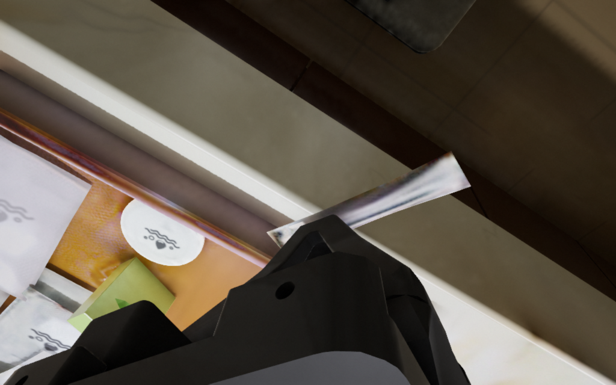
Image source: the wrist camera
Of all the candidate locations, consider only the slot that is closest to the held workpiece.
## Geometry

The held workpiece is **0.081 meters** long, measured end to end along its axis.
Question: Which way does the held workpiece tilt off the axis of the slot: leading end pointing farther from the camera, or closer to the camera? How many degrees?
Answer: closer, 1.6°

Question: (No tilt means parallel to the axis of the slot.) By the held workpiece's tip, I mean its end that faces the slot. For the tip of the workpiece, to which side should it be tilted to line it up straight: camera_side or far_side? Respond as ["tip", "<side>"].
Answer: ["tip", "far_side"]

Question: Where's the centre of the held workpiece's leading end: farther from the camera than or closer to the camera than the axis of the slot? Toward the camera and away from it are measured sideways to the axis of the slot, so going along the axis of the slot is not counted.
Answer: farther

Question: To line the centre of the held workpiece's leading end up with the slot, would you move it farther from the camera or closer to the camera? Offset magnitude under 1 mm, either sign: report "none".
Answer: closer
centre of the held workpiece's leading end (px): (277, 245)
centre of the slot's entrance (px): (127, 309)
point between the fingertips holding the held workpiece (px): (323, 227)
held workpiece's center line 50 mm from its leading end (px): (382, 201)
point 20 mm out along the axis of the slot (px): (153, 298)
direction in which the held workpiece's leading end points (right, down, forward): [-0.85, 0.39, 0.35]
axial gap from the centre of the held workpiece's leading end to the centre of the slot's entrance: 94.7 mm
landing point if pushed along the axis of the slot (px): (136, 303)
